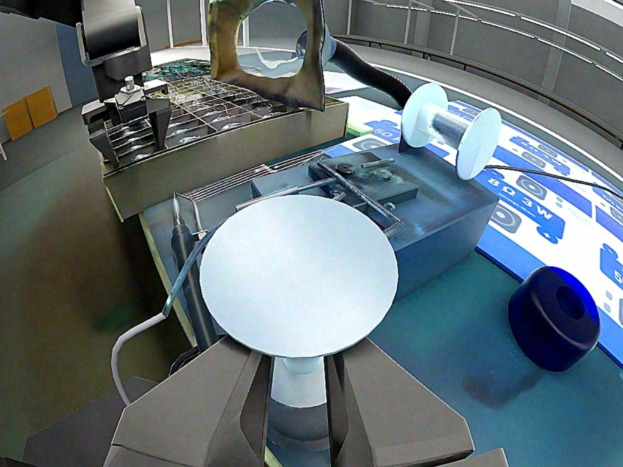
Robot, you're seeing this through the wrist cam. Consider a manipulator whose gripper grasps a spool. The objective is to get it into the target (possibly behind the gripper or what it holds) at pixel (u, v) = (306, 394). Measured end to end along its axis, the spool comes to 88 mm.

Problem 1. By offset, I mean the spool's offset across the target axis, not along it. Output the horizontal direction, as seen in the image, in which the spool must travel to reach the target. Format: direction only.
right
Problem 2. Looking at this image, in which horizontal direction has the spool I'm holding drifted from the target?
To the left.
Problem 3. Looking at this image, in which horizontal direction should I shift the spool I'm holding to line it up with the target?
To the right.
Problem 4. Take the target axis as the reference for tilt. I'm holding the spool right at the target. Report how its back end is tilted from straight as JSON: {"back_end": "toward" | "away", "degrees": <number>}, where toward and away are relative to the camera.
{"back_end": "toward", "degrees": 5}
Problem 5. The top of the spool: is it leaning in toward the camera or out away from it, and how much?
In toward the camera, 5 degrees
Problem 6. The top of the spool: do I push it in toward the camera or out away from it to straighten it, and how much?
Out away from the camera, 5 degrees
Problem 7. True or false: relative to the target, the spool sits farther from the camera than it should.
True
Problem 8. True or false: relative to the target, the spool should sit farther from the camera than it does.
False
